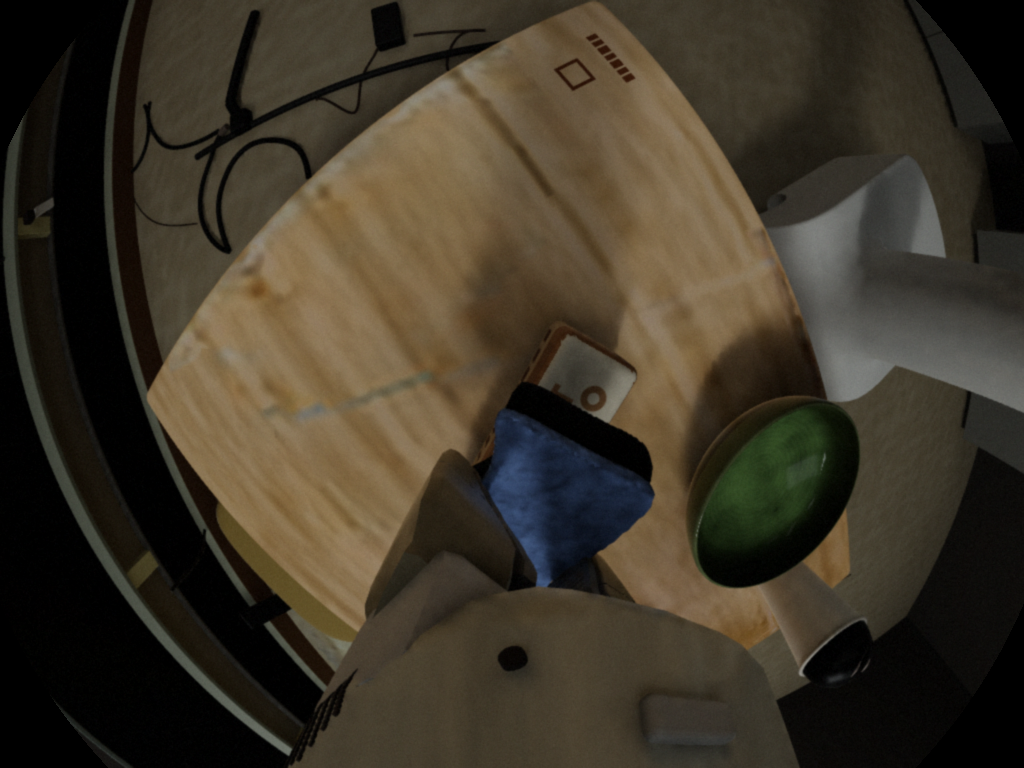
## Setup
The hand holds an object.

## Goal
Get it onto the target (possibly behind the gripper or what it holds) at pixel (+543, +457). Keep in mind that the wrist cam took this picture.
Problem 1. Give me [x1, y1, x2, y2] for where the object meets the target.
[390, 220, 770, 600]
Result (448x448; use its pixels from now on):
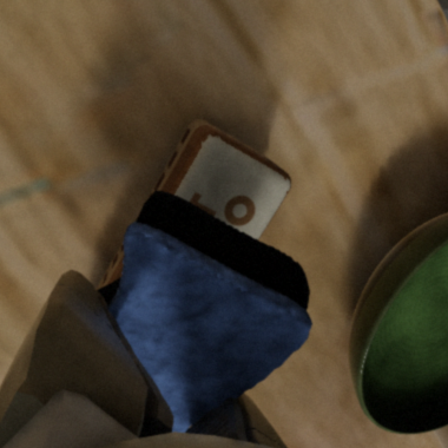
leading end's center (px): (169, 310)
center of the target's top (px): (180, 279)
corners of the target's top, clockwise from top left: (210, 137), (292, 184), (155, 388), (80, 358)
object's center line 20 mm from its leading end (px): (158, 336)
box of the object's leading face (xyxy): [66, 195, 302, 404]
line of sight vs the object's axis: 36 degrees
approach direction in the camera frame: [-0.01, -0.28, 0.96]
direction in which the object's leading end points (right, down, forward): [0.26, -0.33, 0.91]
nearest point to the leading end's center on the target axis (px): (188, 319)
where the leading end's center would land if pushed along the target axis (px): (164, 271)
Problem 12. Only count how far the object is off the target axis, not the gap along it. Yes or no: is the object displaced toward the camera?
Yes
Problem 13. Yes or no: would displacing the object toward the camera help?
No
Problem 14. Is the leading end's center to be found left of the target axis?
yes
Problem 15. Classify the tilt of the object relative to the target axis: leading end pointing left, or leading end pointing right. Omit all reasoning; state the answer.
right
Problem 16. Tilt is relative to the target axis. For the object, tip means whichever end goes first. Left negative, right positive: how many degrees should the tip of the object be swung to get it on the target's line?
-16°
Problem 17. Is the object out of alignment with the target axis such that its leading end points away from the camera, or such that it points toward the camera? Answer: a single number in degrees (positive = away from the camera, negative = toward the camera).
0
